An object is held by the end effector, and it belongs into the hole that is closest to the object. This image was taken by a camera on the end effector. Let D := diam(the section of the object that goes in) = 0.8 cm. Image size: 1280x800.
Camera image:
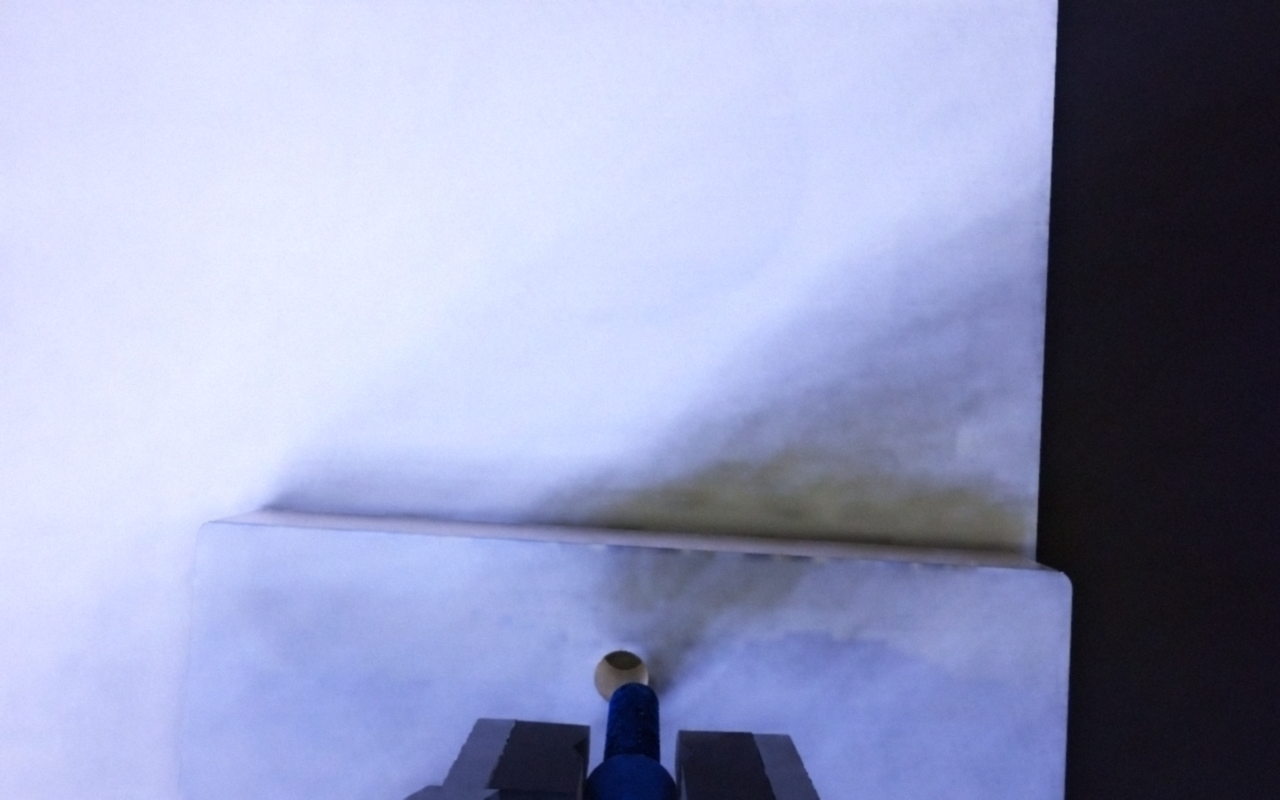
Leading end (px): (634, 703)
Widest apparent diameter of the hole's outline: 53 px
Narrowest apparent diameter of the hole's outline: 52 px
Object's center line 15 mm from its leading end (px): (631, 769)
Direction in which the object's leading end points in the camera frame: [0.01, -0.11, 0.99]
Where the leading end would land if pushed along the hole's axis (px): (634, 693)

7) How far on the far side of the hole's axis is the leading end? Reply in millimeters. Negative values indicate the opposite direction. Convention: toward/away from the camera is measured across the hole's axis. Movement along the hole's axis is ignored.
2.4

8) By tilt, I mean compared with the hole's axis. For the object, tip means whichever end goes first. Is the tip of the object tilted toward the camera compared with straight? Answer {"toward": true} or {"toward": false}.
{"toward": true}

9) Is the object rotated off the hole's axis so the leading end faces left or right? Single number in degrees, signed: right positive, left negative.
-1
